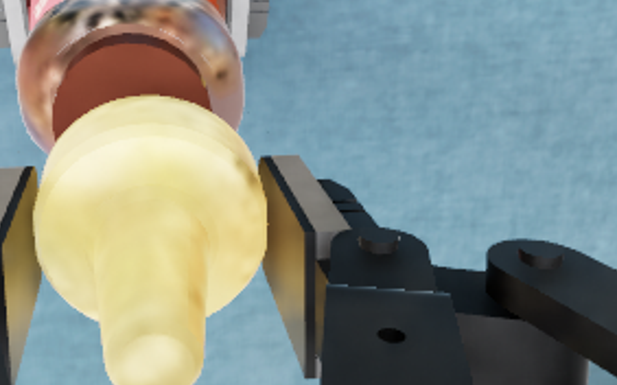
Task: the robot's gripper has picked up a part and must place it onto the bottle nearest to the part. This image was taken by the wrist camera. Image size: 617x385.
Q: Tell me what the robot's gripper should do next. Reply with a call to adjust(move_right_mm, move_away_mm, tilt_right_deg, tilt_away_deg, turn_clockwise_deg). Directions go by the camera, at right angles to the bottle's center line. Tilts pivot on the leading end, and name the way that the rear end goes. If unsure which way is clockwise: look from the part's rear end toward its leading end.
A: adjust(-2.8, -3.1, 1, -1, 0)
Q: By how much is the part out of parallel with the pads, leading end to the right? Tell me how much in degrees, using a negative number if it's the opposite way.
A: 1
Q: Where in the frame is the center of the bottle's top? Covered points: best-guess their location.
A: x=132, y=120
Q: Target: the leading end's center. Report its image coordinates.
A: x=149, y=195
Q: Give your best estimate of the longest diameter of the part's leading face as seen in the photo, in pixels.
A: 218 px
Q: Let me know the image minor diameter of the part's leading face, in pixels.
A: 195 px
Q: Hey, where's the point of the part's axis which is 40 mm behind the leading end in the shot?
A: x=155, y=332
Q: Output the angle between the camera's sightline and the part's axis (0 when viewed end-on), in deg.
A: 29 deg
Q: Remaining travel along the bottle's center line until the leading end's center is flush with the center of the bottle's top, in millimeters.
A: 31 mm
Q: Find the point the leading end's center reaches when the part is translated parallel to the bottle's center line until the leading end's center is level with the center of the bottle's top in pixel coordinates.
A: x=145, y=132
